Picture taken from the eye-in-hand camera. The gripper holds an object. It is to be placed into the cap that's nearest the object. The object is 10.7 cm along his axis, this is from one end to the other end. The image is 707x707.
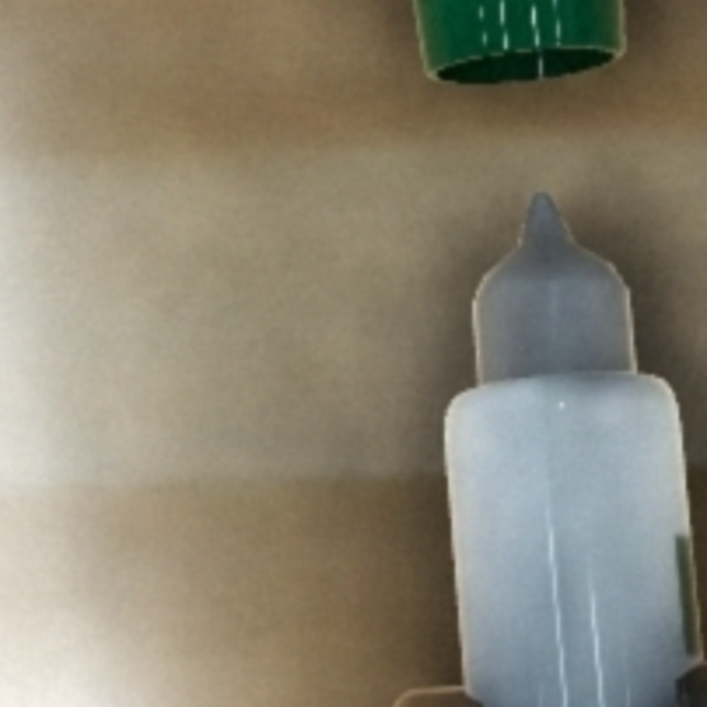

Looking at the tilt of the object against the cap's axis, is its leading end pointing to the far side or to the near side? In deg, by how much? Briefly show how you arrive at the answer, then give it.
If it were straight, the object would be seen about 84° from end-on
It's seen about 77° from end-on
Its rear end leans 84 - 77 = 7° to the near side, so its leading end points to the far side
=> 7° to the far side
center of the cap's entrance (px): x=525, y=66
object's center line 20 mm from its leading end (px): x=563, y=454
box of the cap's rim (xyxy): [435, 48, 615, 82]
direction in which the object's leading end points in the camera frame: [-0.08, -0.98, 0.16]
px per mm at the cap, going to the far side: 2.2
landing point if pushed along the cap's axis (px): x=528, y=69
